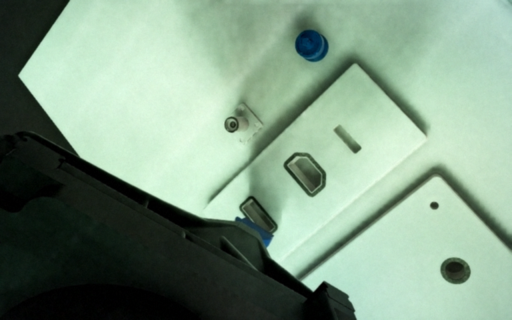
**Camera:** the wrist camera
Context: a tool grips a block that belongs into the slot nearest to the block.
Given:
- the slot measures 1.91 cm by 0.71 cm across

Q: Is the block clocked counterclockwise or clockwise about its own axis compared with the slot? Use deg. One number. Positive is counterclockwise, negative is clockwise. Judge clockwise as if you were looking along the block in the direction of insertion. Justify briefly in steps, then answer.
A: Across its leading end, its midline runs from [242, 222] to [271, 240]
Matched to the slot, that would run from [246, 217] to [267, 245]
So it's rolled about 20° counterclockwise
Answer: 20
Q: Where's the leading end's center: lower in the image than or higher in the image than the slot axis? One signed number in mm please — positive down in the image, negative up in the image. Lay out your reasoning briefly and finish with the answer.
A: Leading end at [256, 231], slot at [258, 217]
Gap along the axis ≈ 8.9 mm
Pushed straight in, it lands at [262, 227]
Its miss has a component of 9.7 px down in the image
Scale that way ≈ 1.8 px/mm
Offset = 9.7 / 1.8 = 5.4 mm
Answer: 5.4
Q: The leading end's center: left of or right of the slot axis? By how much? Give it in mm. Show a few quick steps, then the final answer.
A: Leading end at [256, 231], slot at [258, 217]
Gap along the axis ≈ 8.9 mm
Pushed straight in, it lands at [262, 227]
Its miss has a component of 4.6 px right
Scale that way ≈ 1.73 px/mm
Offset = 4.6 / 1.73 = 2.7 mm
Answer: right, 2.7 mm
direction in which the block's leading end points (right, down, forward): [0.36, -0.04, 0.93]
